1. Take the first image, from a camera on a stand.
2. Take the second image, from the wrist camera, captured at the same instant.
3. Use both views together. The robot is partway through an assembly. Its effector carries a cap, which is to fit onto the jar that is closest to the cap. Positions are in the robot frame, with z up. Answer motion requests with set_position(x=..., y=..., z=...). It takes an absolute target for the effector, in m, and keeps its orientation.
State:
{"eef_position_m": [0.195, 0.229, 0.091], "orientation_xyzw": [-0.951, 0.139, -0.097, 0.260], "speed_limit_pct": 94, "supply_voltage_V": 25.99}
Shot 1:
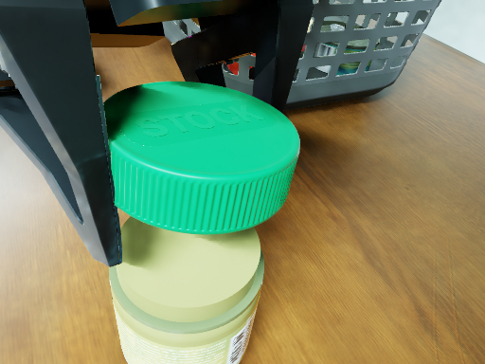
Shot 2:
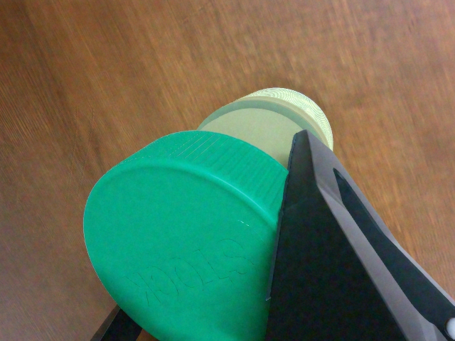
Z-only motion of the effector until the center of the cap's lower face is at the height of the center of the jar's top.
set_position(x=0.195, y=0.229, z=0.054)

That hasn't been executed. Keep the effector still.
set_position(x=0.195, y=0.229, z=0.091)
